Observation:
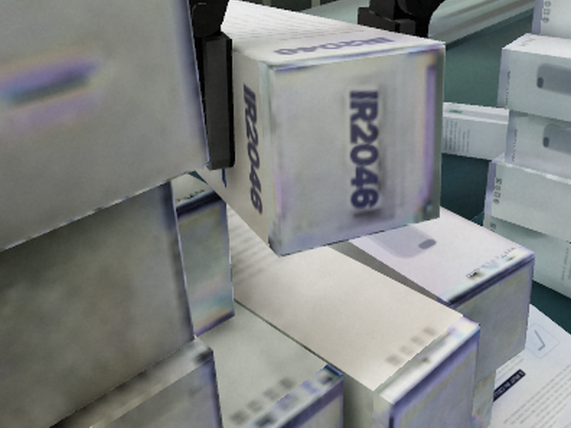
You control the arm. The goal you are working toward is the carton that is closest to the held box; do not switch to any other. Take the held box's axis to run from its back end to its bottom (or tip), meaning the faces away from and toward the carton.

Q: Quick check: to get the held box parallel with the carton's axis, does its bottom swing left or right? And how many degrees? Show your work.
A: Bottom at (246, 148)
30 mm back along its center line: (241, 68)
If it were straight, that would be at (239, 70)
The difference has a component of 1.5 px right
At about 2.84 px/mm, that's 1.5 / 2.84 = 0.5 mm
Its back end leans asin(0.5 / 30) = 1° that way, so its bottom points left
So: Right, 1 degree

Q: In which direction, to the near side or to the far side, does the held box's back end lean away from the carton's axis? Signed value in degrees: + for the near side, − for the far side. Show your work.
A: If it were straight, the held box would be seen about 66° from end-on
It's seen about 72° from end-on
Its back end leans 72 - 66 = 6° to the far side, so its bottom points to the near side
So: -6

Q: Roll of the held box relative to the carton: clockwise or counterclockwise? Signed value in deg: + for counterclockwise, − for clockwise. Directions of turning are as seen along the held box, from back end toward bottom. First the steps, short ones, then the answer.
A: Across its bottom, its midline runs from (184, 159) to (304, 138)
Matched to the carton, that would run from (194, 164) to (292, 133)
So it's rolled about 19° clockwise
So: -19
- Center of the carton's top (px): (256, 254)
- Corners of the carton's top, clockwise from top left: (95, 206), (180, 171), (483, 322), (391, 404)
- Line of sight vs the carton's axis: 57 degrees
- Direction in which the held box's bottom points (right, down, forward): [0.05, 0.95, 0.32]
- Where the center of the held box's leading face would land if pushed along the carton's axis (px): (255, 251)
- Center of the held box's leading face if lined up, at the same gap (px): (247, 151)
